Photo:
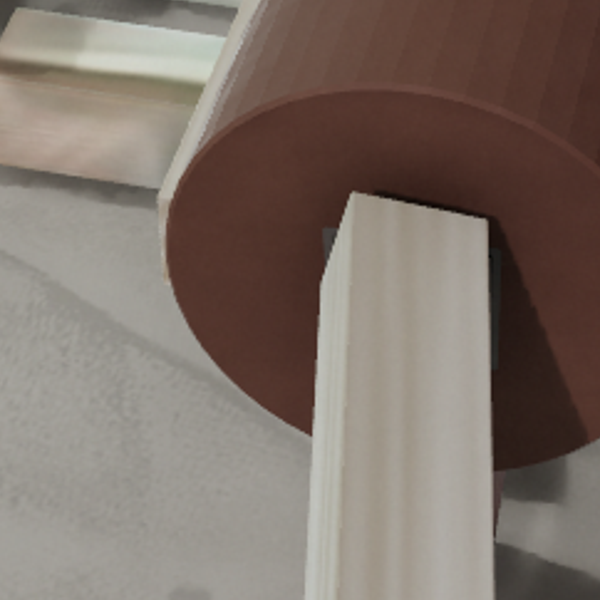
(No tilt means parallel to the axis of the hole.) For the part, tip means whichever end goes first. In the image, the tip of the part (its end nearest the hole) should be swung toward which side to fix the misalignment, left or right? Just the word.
right
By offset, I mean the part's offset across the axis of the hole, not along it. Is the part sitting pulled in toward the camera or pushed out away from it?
Pulled in toward the camera, 14.5 mm.
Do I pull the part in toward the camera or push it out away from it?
Push it out away from the camera, 14.5 mm.
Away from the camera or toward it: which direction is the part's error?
Toward the camera.
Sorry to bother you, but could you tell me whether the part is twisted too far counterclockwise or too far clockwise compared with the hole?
Clockwise
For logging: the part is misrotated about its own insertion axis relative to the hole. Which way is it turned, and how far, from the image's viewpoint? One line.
clockwise 17 degrees
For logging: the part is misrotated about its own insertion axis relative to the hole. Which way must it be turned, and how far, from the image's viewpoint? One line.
counterclockwise 17 degrees
